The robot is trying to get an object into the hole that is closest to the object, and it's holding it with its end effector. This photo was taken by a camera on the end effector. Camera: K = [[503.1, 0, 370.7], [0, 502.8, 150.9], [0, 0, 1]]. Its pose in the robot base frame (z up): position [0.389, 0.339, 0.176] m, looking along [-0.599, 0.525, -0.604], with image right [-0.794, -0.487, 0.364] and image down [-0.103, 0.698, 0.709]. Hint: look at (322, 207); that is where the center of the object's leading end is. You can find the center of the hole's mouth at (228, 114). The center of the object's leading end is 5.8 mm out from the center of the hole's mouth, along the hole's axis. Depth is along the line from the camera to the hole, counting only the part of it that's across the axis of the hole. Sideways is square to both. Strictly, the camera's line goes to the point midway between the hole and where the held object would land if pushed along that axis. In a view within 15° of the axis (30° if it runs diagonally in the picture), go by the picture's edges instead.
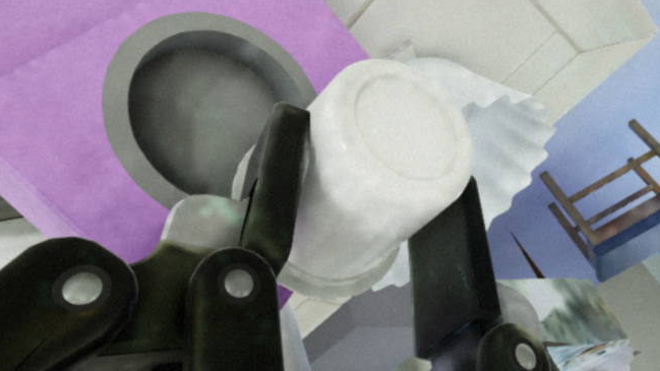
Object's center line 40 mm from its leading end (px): (397, 136)
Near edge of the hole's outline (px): (145, 157)
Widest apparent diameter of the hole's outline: 195 px
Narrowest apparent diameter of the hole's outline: 162 px
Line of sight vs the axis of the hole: 32°
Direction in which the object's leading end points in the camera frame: [-0.47, 0.46, 0.75]
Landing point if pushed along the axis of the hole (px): (311, 212)
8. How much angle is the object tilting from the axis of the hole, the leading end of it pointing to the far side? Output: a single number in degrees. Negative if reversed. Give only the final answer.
1
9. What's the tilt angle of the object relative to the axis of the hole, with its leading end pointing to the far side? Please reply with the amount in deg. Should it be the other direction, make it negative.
1
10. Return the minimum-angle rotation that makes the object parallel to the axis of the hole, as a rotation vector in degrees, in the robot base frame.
[-9, -3, -6]
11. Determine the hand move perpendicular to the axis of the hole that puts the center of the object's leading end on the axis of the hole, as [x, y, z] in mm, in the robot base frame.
[23.3, -11.5, -23.4]
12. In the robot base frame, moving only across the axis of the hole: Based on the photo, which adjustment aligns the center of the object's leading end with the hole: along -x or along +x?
+x
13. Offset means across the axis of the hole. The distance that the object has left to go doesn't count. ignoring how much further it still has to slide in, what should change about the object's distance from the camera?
make it closer
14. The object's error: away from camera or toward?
Away from the camera.
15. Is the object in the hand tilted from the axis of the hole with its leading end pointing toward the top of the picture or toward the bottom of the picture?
Down
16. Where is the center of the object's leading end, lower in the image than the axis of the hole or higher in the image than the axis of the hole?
Lower
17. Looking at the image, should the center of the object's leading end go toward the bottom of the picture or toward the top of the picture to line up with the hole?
Up
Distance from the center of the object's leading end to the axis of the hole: 35.0 mm
